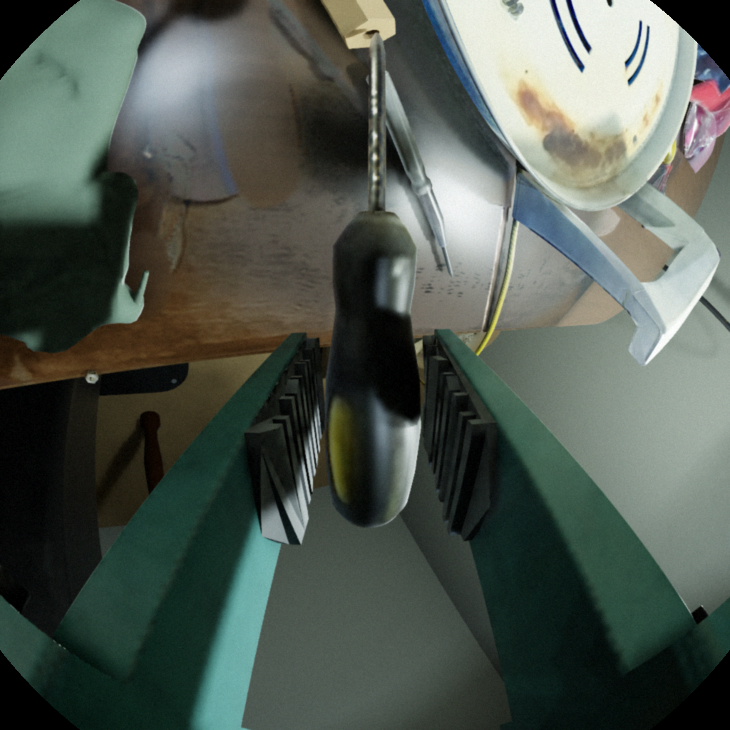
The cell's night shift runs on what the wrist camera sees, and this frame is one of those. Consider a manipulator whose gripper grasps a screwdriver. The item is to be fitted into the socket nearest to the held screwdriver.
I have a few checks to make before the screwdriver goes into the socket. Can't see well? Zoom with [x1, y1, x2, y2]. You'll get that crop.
[330, 0, 470, 140]
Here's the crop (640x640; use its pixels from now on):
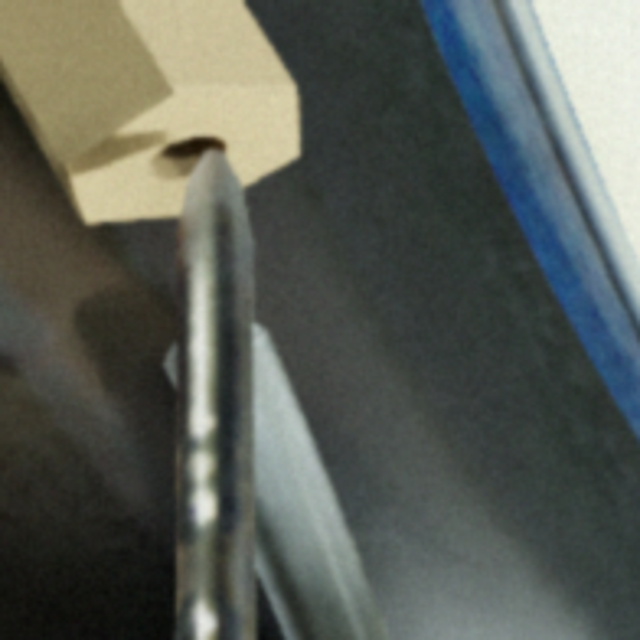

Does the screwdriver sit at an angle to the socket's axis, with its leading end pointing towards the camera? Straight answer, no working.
No

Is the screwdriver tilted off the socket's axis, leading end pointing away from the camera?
Yes
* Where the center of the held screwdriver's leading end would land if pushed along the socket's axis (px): [197, 125]

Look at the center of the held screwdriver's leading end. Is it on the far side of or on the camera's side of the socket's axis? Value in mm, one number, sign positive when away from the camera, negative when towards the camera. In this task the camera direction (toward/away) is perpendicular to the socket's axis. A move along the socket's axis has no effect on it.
-3.6
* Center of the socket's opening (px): [187, 158]
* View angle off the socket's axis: 59°
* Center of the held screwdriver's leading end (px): [214, 154]

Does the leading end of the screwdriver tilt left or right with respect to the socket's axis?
Right
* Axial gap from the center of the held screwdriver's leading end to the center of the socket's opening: 2.6 mm
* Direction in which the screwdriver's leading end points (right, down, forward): [0.02, -0.94, -0.35]
